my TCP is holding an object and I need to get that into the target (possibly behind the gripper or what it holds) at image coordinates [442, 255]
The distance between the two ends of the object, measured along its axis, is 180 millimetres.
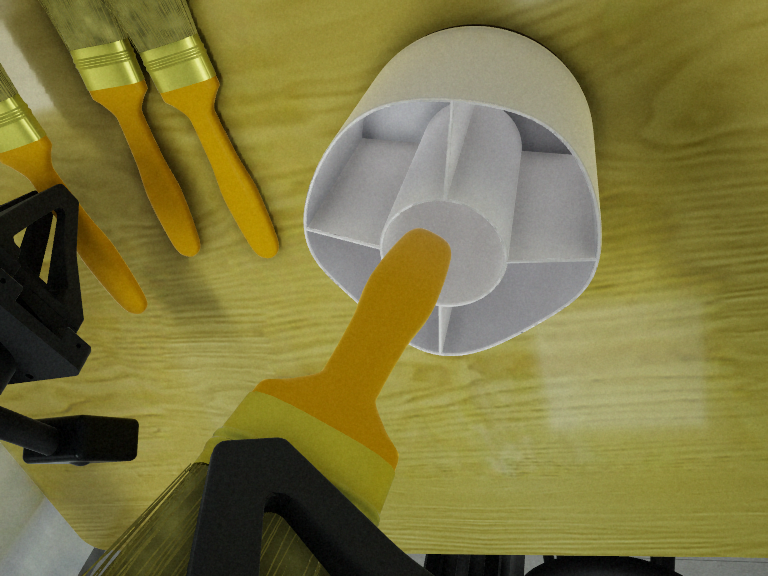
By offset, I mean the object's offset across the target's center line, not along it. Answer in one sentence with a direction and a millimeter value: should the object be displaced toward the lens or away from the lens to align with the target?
It should be displaced 17 mm away from the lens.
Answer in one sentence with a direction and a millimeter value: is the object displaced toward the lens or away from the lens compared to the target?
It is displaced 17 mm toward the lens.
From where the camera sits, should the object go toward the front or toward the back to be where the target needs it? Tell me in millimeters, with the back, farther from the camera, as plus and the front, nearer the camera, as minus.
+17 mm
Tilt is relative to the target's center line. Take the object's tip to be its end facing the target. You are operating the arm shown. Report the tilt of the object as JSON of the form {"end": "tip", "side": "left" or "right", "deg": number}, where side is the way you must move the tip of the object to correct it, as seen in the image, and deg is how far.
{"end": "tip", "side": "left", "deg": 5}
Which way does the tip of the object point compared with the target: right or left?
Right
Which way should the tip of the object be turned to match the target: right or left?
Left
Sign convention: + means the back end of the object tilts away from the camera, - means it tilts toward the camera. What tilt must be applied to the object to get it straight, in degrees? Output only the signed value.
+7
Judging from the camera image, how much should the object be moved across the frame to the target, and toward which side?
5 mm toward the right
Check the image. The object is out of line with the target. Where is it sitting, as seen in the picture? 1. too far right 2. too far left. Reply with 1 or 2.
2
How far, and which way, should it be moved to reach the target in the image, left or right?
5 mm right
